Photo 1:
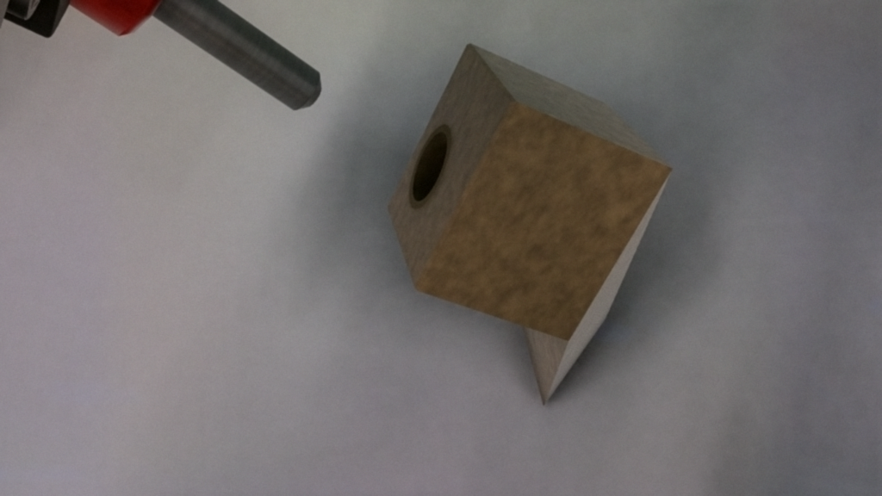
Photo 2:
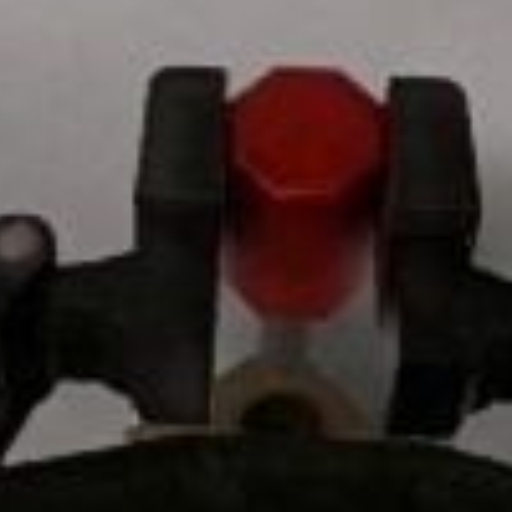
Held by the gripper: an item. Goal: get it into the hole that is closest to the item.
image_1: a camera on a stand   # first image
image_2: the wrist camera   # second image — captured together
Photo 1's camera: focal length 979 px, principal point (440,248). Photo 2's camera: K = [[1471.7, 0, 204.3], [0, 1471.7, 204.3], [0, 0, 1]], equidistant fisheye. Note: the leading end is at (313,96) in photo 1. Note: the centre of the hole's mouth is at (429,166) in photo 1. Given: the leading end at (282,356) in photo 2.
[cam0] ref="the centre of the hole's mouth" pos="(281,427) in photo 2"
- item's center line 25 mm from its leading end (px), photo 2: (292,269)
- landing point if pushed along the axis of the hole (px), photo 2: (287,455)
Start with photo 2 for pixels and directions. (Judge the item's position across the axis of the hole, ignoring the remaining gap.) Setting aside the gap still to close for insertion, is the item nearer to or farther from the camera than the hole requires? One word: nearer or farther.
nearer
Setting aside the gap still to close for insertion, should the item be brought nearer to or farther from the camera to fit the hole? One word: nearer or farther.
farther
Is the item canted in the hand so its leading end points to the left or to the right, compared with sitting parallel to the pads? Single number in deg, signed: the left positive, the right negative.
0
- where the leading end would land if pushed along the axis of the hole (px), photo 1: (443,148)
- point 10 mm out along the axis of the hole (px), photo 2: (279,384)
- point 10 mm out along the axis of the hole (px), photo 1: (374,145)
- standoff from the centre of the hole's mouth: 22.5 mm
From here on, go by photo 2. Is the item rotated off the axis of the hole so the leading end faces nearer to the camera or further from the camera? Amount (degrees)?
15° further
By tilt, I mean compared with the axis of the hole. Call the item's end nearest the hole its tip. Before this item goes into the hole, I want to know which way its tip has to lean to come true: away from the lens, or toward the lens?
Toward the lens
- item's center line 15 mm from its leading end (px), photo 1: (231,39)
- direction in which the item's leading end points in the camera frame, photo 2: [0.00, 0.49, 0.87]
